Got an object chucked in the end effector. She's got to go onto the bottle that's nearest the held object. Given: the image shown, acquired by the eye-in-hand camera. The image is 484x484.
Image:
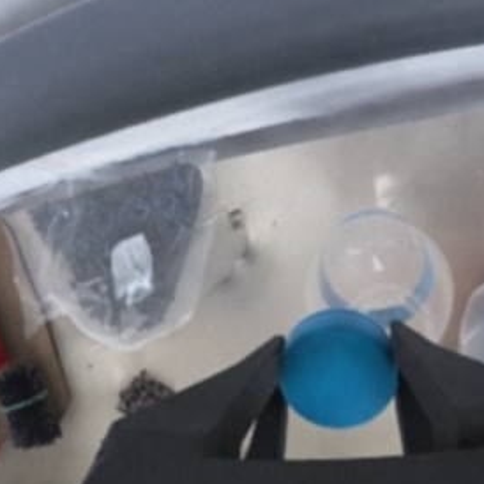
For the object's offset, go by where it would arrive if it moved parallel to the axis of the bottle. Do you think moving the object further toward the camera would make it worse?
No
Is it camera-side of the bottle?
No.
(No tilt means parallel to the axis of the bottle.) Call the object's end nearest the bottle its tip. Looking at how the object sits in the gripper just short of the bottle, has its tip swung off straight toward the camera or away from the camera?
Its tip has swung 6° toward the camera.
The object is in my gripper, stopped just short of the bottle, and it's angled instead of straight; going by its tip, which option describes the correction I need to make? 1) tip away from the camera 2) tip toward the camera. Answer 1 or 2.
1
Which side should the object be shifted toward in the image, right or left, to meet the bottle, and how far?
Right, 15 mm
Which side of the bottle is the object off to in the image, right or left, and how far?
Left, 15 mm
